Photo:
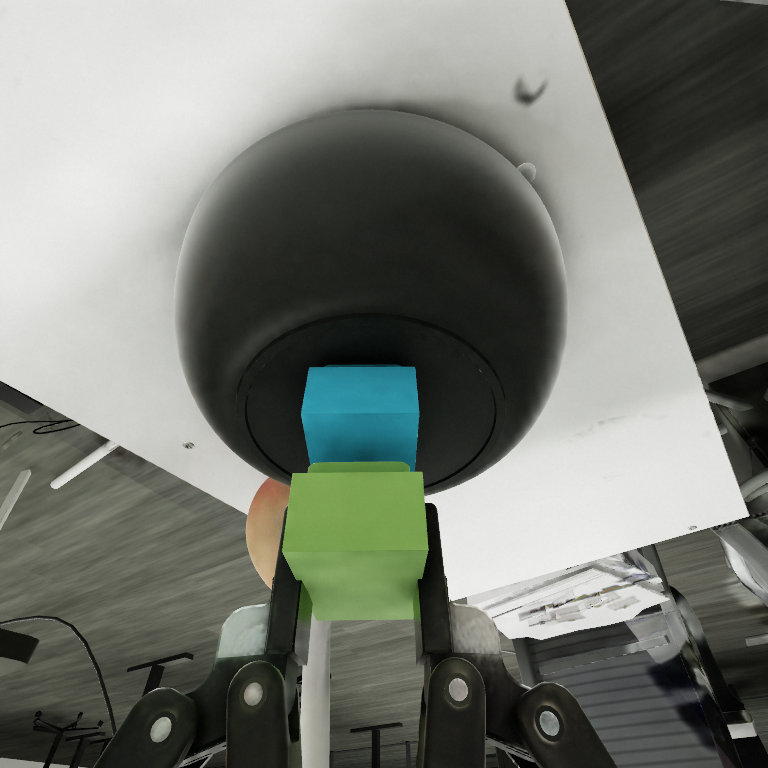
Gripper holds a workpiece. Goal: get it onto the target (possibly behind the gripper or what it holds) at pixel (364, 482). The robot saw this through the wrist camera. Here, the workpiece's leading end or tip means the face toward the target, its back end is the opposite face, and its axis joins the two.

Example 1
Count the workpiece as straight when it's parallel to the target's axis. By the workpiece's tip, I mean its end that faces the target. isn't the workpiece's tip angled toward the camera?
yes
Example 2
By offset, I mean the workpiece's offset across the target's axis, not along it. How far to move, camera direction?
1.8 mm toward the camera.
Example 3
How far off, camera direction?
1.8 mm too far from the camera.
